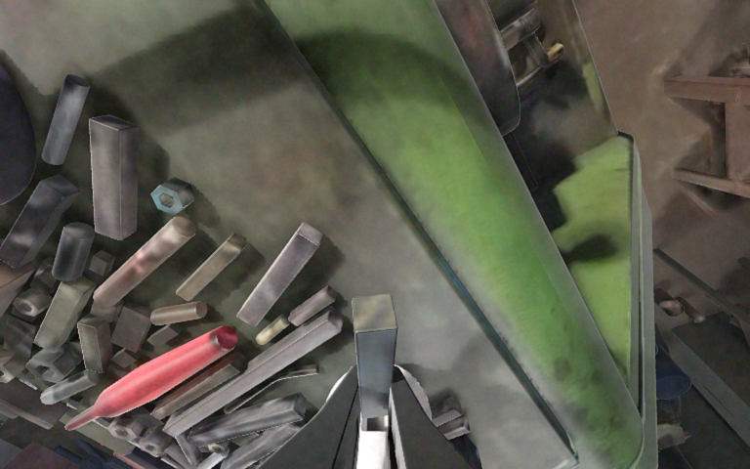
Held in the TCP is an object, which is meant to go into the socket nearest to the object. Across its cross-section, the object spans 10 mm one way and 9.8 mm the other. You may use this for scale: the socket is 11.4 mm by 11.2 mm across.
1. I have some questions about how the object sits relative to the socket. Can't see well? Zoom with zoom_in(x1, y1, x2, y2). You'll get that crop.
zoom_in(310, 340, 410, 440)
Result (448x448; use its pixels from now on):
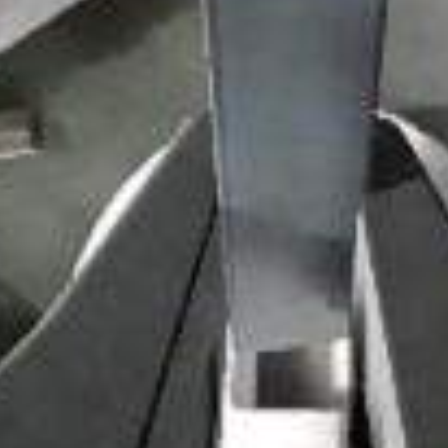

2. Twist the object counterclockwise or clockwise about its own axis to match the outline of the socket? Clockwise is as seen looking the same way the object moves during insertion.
clockwise

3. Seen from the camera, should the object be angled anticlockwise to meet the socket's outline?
No

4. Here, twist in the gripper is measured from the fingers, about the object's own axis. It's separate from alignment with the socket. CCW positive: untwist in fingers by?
-9.2°

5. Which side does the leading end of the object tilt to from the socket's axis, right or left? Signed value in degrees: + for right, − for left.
-6.0

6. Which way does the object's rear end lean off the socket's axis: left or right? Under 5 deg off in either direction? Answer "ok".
right

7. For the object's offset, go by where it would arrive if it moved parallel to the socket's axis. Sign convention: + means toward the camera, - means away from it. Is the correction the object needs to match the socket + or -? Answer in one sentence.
The correction is -.

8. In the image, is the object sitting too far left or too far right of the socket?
Right
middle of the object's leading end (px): (286, 281)
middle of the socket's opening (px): (295, 337)
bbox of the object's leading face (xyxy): [220, 209, 356, 359]
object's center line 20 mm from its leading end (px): (286, 181)
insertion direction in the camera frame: [0.11, 0.71, 0.69]
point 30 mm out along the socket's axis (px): (254, 207)
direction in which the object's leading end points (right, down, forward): [0.00, 0.72, 0.69]
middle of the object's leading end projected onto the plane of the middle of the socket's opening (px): (305, 342)
